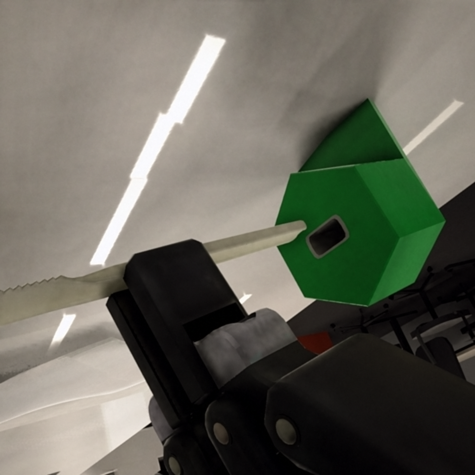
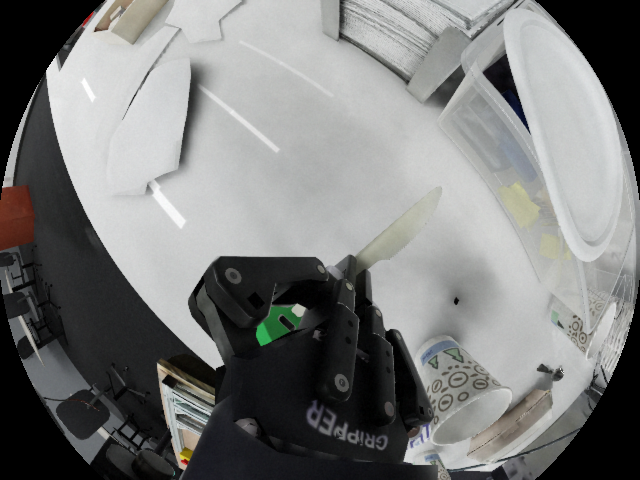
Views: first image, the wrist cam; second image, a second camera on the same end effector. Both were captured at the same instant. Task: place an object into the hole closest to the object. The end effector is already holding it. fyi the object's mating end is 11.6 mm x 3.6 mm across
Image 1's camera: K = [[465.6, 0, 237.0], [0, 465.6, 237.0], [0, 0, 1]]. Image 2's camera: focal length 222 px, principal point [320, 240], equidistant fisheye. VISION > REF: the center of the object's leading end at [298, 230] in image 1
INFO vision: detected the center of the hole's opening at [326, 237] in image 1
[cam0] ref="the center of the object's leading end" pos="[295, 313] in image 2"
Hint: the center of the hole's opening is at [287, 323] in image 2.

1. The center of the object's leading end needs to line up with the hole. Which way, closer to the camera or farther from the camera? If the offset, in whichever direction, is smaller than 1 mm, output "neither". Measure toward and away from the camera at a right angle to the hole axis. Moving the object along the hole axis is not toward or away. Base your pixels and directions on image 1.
closer
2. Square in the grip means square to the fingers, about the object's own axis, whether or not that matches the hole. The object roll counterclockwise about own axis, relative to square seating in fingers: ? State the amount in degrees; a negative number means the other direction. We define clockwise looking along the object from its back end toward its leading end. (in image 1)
-5
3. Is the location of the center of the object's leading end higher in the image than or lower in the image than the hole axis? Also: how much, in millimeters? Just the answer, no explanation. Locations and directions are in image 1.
higher, 5.2 mm
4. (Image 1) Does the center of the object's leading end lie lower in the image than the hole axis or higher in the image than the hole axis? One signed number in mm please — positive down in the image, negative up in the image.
-5.2
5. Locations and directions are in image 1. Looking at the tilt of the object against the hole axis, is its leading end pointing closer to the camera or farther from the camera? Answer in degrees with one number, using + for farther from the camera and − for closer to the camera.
1
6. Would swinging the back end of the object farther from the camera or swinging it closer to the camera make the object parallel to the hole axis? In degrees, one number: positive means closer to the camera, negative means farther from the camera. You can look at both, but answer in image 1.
-1
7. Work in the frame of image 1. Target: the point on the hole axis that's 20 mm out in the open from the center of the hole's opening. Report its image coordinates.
[290, 248]
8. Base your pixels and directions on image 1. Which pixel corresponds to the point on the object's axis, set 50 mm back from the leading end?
[188, 260]
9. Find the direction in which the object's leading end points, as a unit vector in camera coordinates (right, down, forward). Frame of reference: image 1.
[0.71, -0.18, 0.68]
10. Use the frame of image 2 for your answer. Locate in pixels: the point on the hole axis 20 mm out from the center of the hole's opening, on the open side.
[301, 312]
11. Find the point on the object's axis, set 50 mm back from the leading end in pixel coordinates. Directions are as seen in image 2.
[337, 281]
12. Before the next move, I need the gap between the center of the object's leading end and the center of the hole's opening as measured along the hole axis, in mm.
9.7 mm
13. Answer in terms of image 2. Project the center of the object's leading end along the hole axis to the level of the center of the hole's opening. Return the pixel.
[288, 318]
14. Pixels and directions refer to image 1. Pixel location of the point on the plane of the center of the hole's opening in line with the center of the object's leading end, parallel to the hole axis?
[315, 225]
